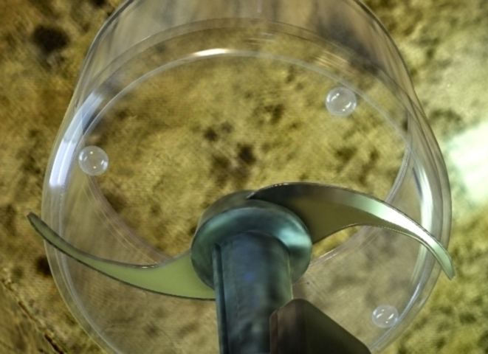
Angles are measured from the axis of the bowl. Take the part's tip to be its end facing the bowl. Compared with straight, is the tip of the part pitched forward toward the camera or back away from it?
The tip is pitched forward toward the camera.
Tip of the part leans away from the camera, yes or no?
No
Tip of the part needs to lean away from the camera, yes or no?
Yes
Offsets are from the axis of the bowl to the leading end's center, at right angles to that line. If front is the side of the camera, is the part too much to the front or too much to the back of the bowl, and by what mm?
Too much to the front, 6.3 mm.
